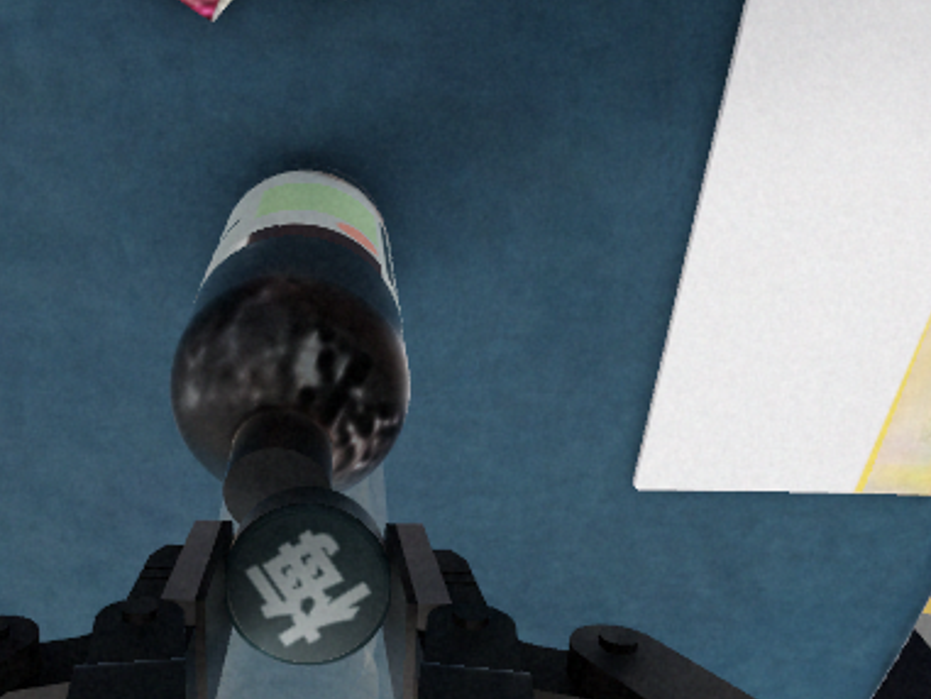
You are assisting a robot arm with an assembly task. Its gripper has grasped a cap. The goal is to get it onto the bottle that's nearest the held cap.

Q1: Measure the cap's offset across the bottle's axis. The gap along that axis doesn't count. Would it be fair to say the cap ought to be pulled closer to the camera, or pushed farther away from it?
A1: pushed

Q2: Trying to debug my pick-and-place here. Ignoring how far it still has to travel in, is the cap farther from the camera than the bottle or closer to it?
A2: Closer

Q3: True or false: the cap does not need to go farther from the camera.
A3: False

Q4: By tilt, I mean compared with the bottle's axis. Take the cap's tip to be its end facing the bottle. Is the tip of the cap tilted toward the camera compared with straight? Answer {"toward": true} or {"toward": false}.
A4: {"toward": false}

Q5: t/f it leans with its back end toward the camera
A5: true

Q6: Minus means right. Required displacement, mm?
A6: 7.4 mm

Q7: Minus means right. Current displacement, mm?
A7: -7.4 mm
